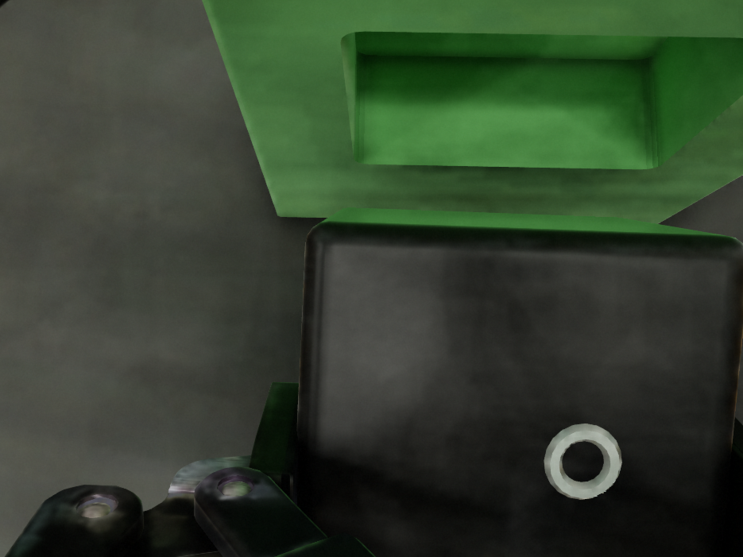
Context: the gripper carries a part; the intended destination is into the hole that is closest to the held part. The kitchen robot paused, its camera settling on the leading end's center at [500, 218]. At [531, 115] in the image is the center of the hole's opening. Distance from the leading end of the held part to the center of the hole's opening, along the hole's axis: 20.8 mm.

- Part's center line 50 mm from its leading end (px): [488, 453]
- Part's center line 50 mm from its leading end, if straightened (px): [504, 468]
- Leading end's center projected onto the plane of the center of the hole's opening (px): [499, 123]
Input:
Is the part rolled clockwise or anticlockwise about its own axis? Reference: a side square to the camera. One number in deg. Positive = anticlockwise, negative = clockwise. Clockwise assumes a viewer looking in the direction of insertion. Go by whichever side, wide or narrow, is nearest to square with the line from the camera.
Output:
-10
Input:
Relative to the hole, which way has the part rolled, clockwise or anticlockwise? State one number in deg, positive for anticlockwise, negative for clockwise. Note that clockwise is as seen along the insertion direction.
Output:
0
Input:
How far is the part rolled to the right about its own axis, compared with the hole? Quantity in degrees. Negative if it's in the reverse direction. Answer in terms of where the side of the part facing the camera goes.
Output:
0
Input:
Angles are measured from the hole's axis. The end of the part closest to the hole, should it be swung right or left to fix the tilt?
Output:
It should be swung left.
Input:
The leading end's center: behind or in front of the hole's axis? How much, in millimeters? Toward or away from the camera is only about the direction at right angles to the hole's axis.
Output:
Behind, 3.7 mm
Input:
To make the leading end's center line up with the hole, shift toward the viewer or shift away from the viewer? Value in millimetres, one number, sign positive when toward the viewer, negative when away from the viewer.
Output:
3.7
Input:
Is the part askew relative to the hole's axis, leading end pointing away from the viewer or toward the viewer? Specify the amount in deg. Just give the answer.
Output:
Toward, 16°
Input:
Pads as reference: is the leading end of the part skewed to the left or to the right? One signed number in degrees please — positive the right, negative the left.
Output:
0
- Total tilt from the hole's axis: 16°
